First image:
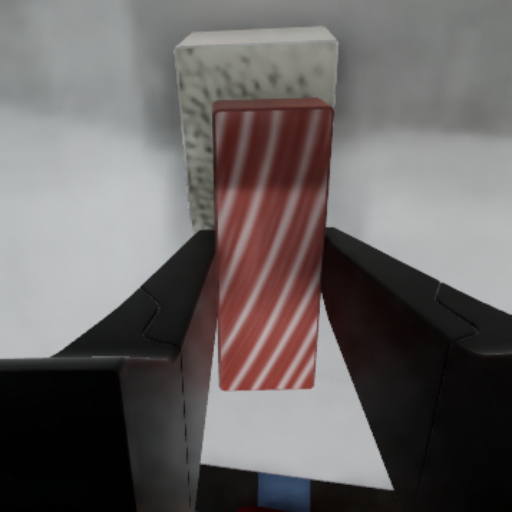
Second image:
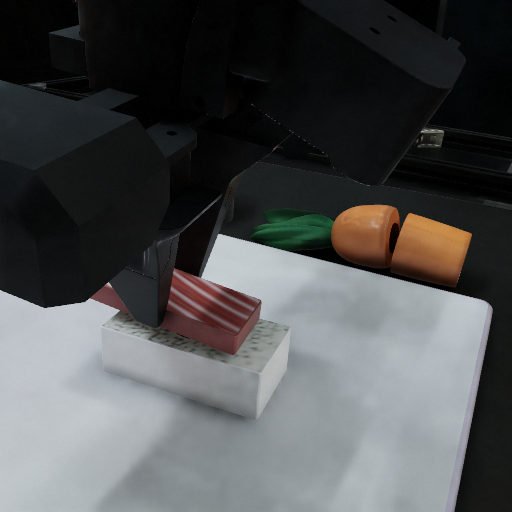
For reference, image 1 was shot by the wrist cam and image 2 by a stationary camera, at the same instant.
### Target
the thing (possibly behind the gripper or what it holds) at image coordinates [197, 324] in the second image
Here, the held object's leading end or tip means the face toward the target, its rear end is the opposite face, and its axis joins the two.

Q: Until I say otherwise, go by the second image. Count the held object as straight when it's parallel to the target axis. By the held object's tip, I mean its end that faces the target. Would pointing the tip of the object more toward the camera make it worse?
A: No
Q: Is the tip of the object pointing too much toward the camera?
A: No
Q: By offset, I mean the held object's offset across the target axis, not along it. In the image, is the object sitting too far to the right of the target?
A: No
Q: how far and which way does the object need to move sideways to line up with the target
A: 13.4 mm right
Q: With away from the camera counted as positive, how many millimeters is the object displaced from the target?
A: 4.8 mm
